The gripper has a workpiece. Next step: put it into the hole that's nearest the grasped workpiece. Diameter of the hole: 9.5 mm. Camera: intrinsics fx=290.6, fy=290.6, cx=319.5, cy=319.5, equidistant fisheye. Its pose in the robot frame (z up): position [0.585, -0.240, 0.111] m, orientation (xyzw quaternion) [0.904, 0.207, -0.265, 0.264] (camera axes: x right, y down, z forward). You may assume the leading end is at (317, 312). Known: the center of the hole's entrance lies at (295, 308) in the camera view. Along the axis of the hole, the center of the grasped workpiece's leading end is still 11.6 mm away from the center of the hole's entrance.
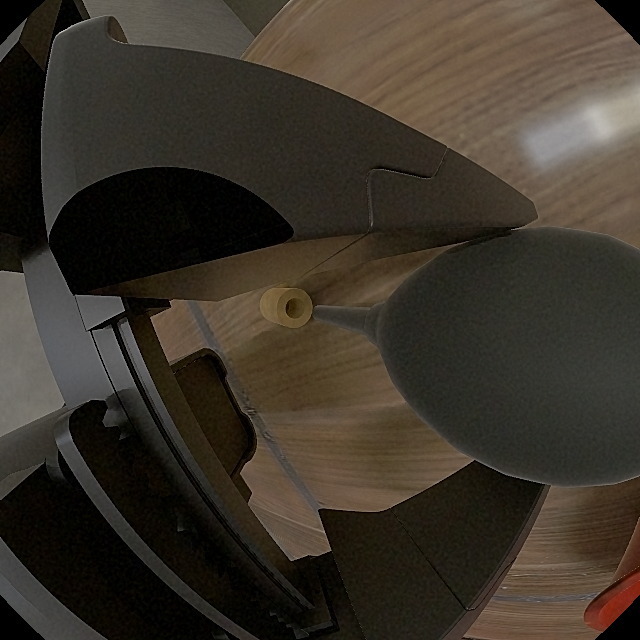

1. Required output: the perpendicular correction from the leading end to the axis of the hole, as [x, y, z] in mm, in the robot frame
[-3.1, 1.2, 4.3]

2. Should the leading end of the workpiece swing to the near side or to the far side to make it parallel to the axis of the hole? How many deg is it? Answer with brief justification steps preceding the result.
Leading end at (317, 312)
50 mm back along its center line: (409, 327)
If it were straight, that would be at (400, 327)
The difference has a component of 8.6 px to the far side
At about 2.35 px/mm, that's 8.6 / 2.35 = 3.7 mm
Its back end leans asin(3.7 / 50) = 4° that way, so its leading end points to the near side
Final answer: Far side, 4°

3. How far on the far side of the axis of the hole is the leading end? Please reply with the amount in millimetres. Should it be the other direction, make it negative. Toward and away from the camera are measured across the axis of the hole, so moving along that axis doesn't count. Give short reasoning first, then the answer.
Leading end at (317, 312), hole at (295, 308)
Gap along the axis ≈ 11.6 mm
Pushed straight in, it lands at (305, 310)
Its miss has a component of 10.7 px to the far side
Scale that way ≈ 1.97 px/mm
Offset = 10.7 / 1.97 = 5.4 mm
Final answer: +5.4

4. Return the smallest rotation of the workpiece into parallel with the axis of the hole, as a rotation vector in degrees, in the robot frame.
[2, -4, 1]
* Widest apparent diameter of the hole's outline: 21 px
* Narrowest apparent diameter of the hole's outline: 19 px
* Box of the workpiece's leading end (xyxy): [310, 305, 323, 320]
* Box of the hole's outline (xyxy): [285, 297, 304, 318]
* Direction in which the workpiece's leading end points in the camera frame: [-0.55, -0.11, 0.83]
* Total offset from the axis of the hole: 5.5 mm
